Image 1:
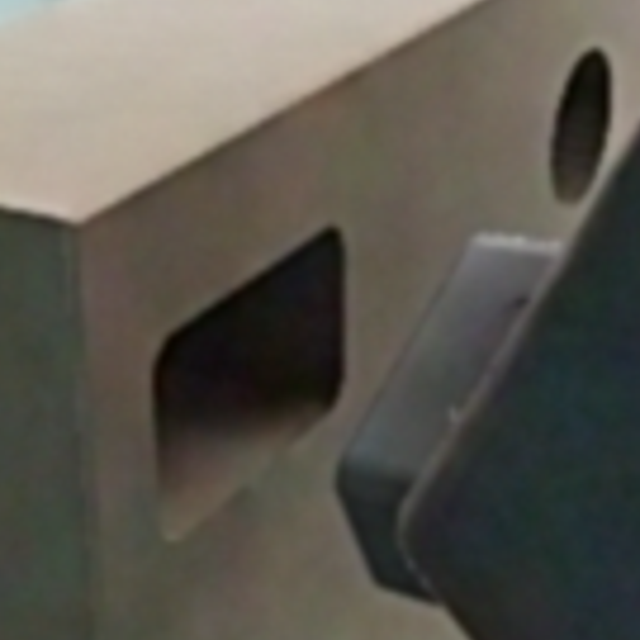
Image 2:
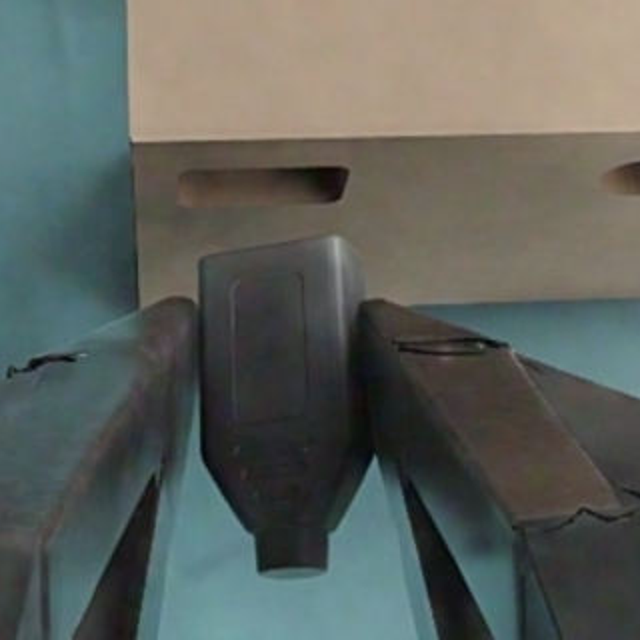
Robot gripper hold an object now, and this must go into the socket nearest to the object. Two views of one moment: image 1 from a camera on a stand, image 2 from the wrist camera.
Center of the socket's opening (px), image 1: x=257, y=376
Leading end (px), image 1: x=419, y=406
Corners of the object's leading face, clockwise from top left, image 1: x=469, y=218, x=506, y=347, x=368, y=597, x=316, y=475
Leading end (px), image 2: x=281, y=255
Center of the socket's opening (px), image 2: x=262, y=187
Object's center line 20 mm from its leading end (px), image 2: x=287, y=429
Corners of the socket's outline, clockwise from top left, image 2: x=178, y=169, x=351, y=165, x=340, y=203, x=177, y=207
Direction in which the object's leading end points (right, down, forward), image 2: [-0.05, -0.91, 0.42]
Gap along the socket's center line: 8 mm
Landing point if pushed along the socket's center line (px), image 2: x=277, y=188
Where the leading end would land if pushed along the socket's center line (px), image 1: x=274, y=369
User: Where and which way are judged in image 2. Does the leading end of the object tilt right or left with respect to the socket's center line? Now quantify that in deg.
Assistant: 1.1° right
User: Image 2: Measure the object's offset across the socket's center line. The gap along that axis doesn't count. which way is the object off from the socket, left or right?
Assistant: right
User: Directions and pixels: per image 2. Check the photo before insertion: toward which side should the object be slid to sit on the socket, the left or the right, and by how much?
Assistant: The left, 2 mm
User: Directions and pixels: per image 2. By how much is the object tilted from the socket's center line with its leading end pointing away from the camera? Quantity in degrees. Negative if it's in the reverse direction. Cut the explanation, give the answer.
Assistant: 2.6
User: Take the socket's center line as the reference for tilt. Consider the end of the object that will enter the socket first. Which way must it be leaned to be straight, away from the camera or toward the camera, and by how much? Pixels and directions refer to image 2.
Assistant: Toward the camera, 2.6°
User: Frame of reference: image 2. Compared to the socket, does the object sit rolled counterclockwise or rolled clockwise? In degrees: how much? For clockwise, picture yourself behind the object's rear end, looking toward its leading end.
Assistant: 24.6° counterclockwise
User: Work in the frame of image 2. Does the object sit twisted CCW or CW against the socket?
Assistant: It sits twisted 24.6° CCW.
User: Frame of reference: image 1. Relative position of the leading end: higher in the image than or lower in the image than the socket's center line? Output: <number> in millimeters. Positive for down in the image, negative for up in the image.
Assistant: -1
